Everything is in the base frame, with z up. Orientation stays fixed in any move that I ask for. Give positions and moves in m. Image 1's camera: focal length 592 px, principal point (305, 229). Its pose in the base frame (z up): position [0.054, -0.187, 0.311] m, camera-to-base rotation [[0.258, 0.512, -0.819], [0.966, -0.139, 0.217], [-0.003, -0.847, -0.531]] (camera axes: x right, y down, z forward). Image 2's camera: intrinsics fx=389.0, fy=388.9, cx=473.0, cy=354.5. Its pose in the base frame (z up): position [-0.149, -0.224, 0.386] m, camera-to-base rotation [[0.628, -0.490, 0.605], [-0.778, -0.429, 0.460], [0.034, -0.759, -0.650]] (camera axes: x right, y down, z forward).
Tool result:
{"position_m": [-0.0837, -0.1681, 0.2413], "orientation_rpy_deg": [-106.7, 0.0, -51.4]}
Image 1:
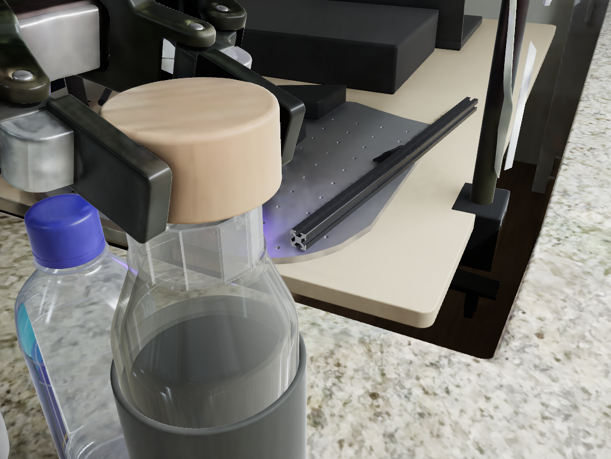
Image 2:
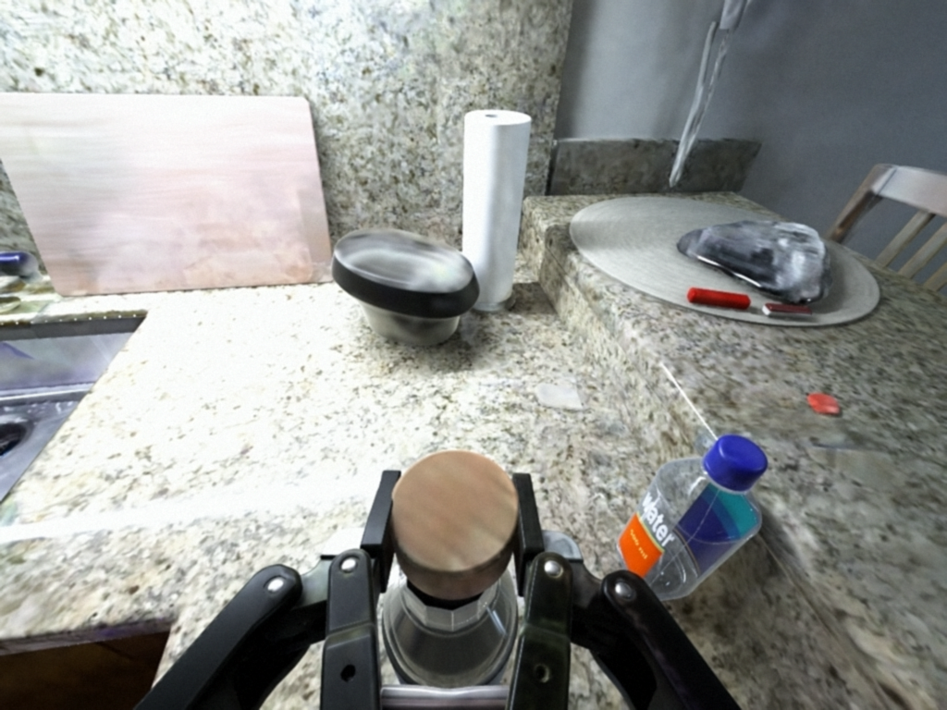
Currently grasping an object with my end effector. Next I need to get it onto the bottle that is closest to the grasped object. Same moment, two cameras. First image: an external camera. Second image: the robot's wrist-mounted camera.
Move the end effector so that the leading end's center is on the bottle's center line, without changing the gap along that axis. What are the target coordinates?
[-0.0893, -0.1701, 0.2413]

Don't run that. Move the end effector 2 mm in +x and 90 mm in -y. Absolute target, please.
[-0.0817, -0.2581, 0.2413]

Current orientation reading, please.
[-106.7, 0.0, -51.4]
